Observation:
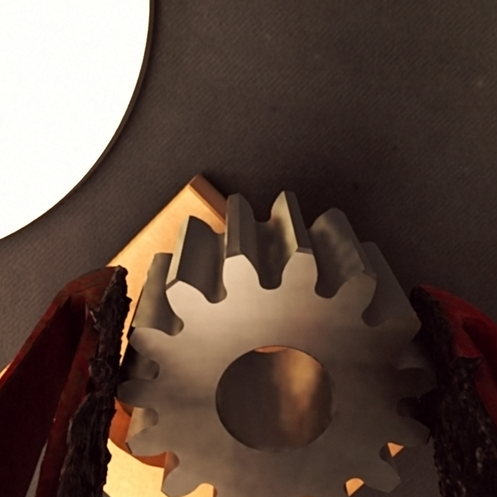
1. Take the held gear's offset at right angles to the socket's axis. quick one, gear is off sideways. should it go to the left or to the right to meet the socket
to the left
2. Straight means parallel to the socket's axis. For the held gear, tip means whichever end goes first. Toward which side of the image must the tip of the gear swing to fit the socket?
Right
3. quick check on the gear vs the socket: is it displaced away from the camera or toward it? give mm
toward the camera, 32.3 mm
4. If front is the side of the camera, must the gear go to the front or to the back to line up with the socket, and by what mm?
To the back, 32.3 mm.
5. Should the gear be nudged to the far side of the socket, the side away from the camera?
Yes
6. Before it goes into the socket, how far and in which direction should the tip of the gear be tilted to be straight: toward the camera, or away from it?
9° away from the camera
